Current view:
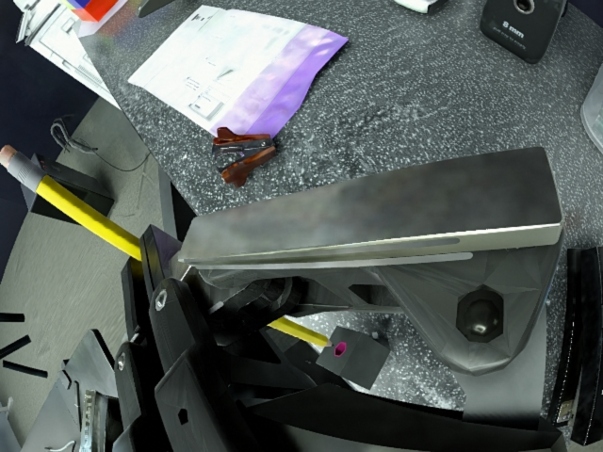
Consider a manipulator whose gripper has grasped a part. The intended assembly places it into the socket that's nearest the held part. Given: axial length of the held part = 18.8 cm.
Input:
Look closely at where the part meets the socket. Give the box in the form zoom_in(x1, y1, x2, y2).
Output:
zoom_in(270, 290, 370, 390)
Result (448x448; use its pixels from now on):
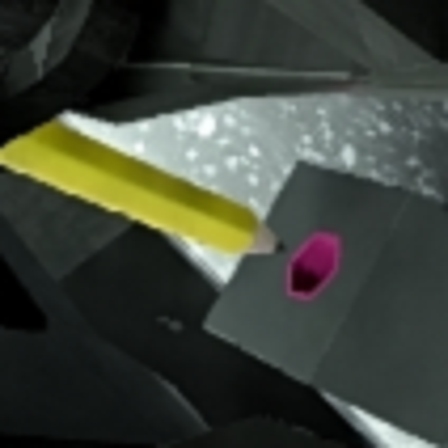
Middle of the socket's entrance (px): (313, 265)
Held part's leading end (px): (284, 249)
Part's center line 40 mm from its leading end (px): (99, 173)
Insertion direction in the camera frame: [0.76, 0.60, 0.25]
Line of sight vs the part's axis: 35.2°
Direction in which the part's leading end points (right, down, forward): [0.62, 0.52, 0.59]
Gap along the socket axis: 5.3 mm
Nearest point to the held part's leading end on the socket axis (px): (286, 250)
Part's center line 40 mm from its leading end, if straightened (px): (57, 109)
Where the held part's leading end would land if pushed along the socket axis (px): (311, 265)

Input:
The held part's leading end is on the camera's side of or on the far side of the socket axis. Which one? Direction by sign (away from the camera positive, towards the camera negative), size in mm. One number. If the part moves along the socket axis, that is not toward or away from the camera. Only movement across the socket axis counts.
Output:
+0.4

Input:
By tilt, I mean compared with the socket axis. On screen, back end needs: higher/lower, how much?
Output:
Higher, 5.3°

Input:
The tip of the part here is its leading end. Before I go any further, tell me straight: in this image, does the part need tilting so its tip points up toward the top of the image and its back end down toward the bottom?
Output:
No

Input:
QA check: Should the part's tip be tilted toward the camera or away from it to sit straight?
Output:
The tip should be tilted 21.5° toward the camera.

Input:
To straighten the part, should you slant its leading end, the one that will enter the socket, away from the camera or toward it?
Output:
toward
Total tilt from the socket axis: 22.2°
